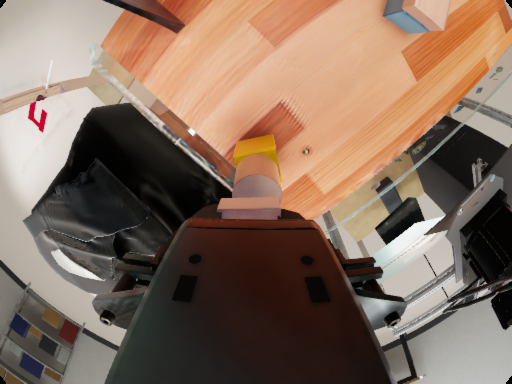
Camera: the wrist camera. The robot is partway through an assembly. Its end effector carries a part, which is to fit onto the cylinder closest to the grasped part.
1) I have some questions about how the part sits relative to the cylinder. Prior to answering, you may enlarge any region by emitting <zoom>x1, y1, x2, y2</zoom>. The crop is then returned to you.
<zoom>200, 170, 300, 270</zoom>
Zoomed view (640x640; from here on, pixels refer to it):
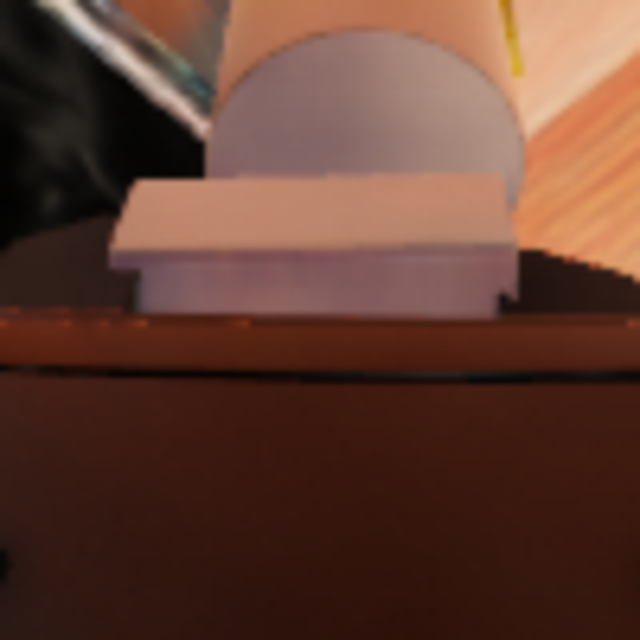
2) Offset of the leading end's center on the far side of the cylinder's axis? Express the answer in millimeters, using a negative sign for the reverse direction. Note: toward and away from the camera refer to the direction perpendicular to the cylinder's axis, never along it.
7.7
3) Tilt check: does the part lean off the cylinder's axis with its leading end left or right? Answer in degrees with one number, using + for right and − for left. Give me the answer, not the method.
0
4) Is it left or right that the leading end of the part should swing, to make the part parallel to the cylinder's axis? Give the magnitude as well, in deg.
0°
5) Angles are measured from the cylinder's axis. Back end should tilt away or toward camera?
away
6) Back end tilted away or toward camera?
toward
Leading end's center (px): [321, 335]
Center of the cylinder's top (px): [365, 172]
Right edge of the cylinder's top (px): [527, 176]
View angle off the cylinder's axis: 33°
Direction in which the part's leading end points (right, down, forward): [-0.01, -0.33, 0.94]
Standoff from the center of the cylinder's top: 13.6 mm
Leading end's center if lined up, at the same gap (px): [364, 264]
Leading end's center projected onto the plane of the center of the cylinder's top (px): [325, 240]
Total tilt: 13°
